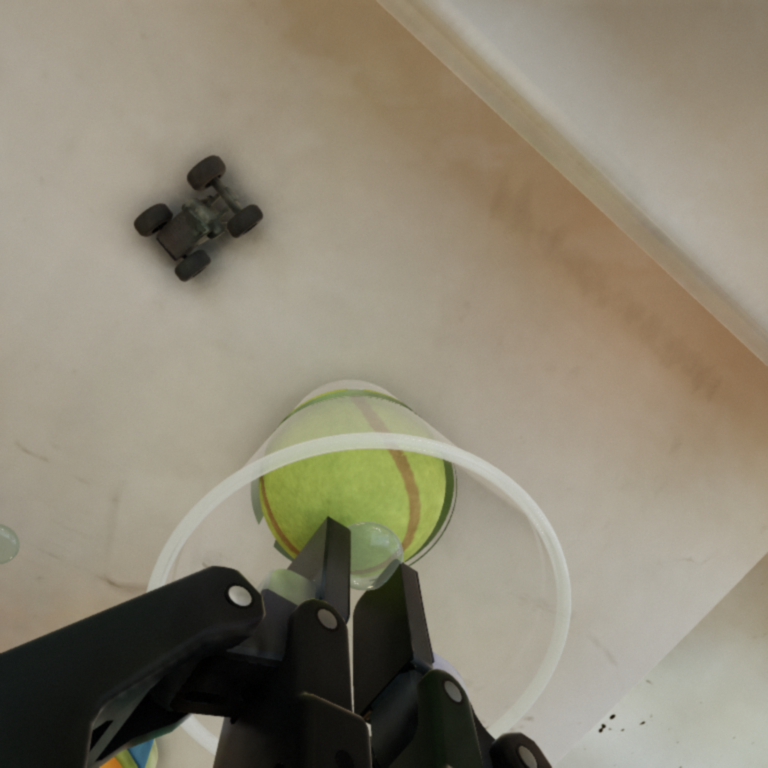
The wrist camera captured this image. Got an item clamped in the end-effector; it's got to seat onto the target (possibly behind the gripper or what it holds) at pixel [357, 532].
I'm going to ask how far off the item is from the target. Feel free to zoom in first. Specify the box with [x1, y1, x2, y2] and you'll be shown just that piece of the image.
[310, 470, 420, 580]
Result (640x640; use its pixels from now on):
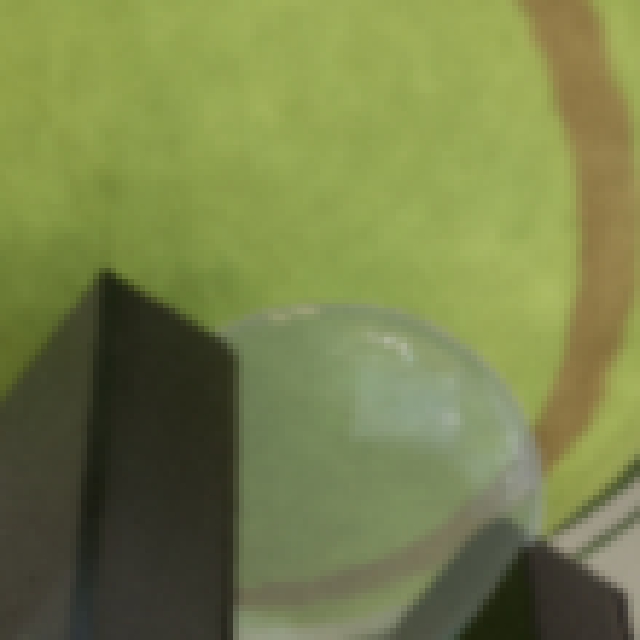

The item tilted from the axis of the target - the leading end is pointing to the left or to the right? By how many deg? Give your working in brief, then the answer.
Leading end at (324, 467)
10 mm back along its center line: (331, 592)
If it were straight, that would be at (339, 598)
The difference has a component of 7.1 px to the left
At about 21.9 px/mm, that's 7.1 / 21.9 = 0.3 mm
Its back end leans asin(0.3 / 10) = 2° that way, so its leading end points to the right
So: right, 2°

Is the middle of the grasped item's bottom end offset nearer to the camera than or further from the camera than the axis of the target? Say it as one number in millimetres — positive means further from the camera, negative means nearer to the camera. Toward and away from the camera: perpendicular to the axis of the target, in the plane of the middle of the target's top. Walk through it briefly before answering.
Leading end at (324, 467), target at (278, 364)
Gap along the axis ≈ 5.9 mm
Pushed straight on, it lands at (316, 397)
Its miss has a component of 37.1 px further from the camera
Scale that way ≈ 17.08 px/mm
Offset = 37.1 / 17.08 = 2.2 mm
So: 2.2

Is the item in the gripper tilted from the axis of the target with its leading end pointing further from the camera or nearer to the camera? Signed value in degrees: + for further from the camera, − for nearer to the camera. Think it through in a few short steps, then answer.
Leading end at (324, 467)
10 mm back along its center line: (331, 592)
If it were straight, that would be at (339, 598)
The difference has a component of 6.2 px nearer to the camera
At about 18.41 px/mm, that's 6.2 / 18.41 = 0.3 mm
Its back end leans asin(0.3 / 10) = 2° that way, so its leading end points further from the camera
So: 2
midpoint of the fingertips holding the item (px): (247, 578)
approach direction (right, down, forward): [-0.10, -0.30, 0.95]
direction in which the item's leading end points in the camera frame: [-0.06, -0.27, 0.96]
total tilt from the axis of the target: 3°
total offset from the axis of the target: 2.8 mm
